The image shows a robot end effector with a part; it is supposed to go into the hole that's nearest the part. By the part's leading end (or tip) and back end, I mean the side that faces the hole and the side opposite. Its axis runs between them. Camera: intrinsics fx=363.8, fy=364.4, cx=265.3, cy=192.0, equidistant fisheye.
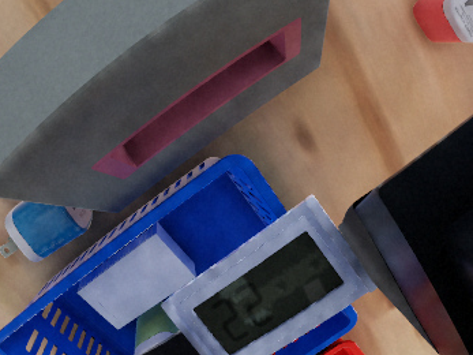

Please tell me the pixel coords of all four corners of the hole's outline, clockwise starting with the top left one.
[108, 156], [284, 30], [285, 59], [135, 168]
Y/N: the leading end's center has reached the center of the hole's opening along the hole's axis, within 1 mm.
no
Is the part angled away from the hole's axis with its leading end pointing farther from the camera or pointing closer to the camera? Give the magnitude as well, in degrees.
closer, 6°
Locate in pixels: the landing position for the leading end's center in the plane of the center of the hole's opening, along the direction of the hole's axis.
[162, 142]
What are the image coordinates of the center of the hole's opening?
[202, 102]
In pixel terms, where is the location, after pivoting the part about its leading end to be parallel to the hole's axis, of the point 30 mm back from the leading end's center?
[291, 328]
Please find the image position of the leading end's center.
[235, 250]
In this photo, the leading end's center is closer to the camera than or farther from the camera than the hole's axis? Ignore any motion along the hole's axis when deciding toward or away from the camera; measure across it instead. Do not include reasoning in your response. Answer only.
farther
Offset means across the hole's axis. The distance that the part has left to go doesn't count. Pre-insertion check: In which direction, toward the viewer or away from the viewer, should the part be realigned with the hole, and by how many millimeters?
Toward the viewer, 9 mm
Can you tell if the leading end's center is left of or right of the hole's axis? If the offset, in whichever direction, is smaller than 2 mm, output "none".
left
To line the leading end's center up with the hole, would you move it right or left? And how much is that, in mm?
right, 18 mm
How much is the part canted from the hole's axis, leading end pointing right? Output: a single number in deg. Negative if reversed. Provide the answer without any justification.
-1
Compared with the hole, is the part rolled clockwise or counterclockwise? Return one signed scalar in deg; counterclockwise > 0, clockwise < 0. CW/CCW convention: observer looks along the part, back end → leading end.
+7
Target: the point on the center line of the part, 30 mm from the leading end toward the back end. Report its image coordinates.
[292, 324]
